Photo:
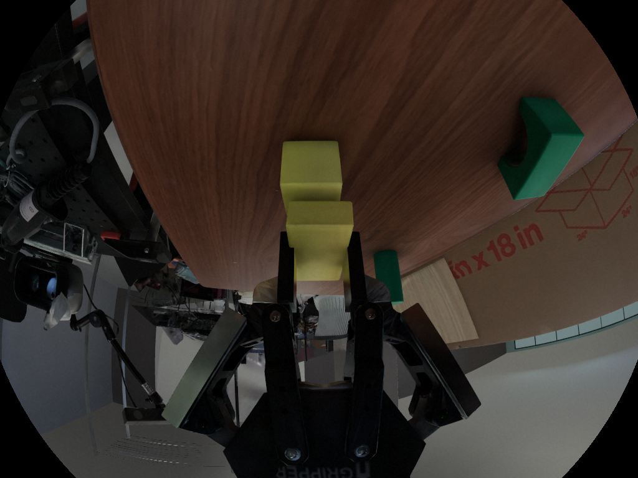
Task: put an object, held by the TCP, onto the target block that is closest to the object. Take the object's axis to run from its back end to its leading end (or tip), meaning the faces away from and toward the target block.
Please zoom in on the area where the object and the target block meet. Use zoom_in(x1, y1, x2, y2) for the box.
zoom_in(250, 170, 380, 300)
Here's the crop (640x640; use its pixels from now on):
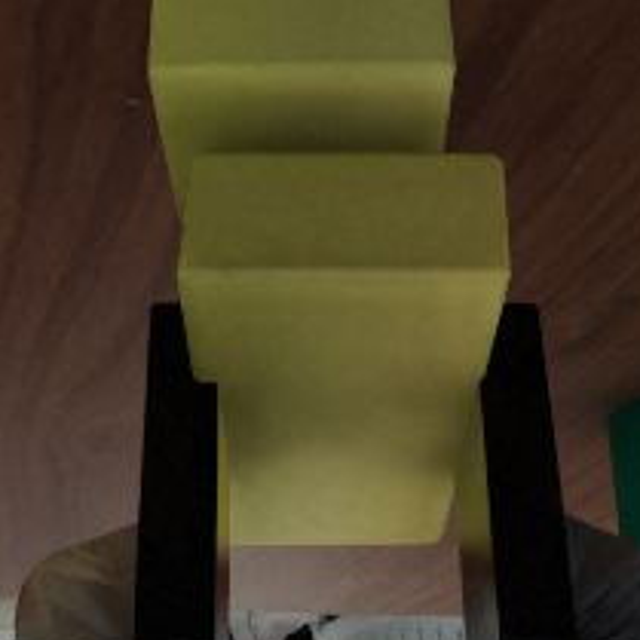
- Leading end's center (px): (339, 325)
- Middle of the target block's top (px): (304, 159)
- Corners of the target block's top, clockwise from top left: (144, 74), (464, 69), (434, 229), (176, 234)
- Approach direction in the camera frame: [-0.03, -0.91, 0.41]
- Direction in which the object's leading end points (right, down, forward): [-0.02, -0.85, 0.53]
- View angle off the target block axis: 57 degrees
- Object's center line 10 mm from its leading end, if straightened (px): (342, 408)
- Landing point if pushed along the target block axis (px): (337, 255)

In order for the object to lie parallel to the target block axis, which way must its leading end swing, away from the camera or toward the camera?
Toward

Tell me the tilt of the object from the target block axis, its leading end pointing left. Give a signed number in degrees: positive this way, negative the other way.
-1

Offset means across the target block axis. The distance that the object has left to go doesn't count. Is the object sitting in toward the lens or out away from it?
out

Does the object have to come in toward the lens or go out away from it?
in

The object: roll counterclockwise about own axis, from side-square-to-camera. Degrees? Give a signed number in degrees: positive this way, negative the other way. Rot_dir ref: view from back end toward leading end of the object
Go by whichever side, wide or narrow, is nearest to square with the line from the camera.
-2

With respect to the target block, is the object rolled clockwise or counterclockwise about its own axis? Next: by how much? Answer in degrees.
0 degrees

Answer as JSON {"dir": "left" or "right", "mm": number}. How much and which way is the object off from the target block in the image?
{"dir": "right", "mm": 3}

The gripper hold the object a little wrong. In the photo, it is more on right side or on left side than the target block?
Right side
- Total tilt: 8 degrees
